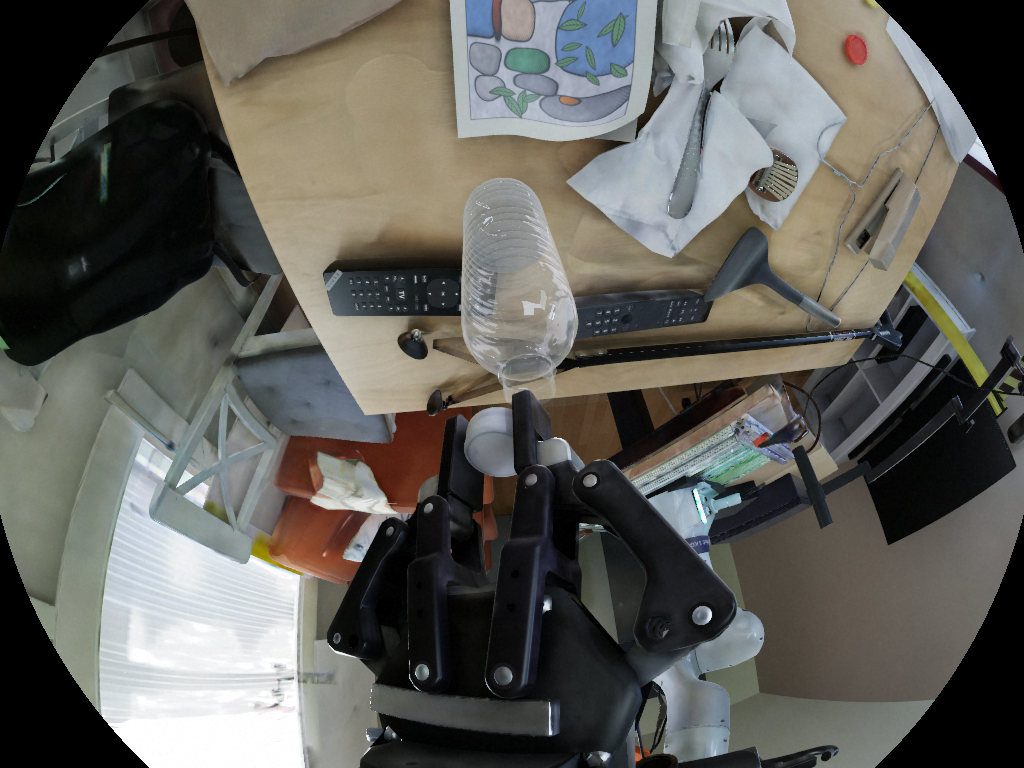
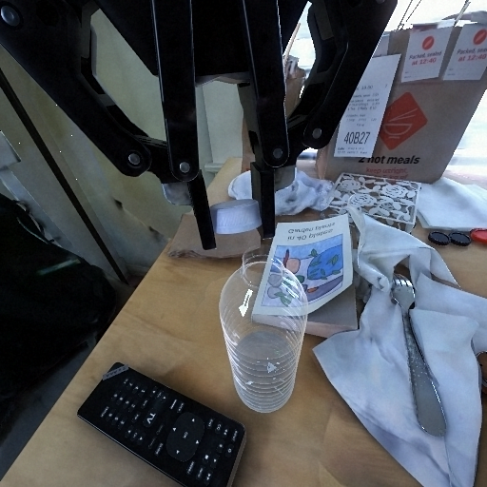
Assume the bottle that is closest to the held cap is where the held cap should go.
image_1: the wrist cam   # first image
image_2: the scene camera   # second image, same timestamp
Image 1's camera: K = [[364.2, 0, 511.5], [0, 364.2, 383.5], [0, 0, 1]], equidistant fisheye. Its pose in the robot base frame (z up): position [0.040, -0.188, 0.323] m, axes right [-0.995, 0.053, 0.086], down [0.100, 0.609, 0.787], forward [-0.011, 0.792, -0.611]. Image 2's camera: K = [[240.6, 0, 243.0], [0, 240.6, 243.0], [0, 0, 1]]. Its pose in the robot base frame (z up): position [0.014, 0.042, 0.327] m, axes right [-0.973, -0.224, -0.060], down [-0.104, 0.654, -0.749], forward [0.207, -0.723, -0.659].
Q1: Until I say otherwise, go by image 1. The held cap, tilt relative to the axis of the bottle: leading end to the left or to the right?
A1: Right

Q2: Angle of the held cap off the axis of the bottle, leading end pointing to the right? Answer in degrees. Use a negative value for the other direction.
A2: 9

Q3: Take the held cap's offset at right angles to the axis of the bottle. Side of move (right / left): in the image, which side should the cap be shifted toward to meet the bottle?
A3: Right

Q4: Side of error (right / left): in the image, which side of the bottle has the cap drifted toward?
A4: Left

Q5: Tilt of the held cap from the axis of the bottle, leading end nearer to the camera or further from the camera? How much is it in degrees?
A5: 21 degrees further

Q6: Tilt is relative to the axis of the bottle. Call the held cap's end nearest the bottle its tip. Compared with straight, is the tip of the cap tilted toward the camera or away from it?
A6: The tip is tilted 21° away from the camera.

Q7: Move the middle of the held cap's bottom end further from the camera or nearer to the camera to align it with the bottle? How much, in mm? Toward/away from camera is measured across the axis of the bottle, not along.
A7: 1.7 mm further

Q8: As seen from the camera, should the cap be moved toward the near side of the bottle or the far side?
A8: far
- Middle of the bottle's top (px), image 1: (527, 375)
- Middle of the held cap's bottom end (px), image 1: (501, 434)
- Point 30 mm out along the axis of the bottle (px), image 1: (535, 431)
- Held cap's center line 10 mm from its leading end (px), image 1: (498, 451)
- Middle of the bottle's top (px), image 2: (262, 269)
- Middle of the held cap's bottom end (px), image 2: (236, 225)
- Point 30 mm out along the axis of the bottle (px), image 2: (262, 230)
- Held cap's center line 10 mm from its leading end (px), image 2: (233, 207)
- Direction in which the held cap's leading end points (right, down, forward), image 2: [0.13, 0.93, 0.33]
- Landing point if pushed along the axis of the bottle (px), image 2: (240, 264)
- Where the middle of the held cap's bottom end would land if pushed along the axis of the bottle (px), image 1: (496, 377)

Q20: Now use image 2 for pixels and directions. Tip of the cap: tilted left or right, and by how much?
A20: Right by 4°

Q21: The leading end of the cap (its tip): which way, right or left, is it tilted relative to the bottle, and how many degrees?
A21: Right, 4°
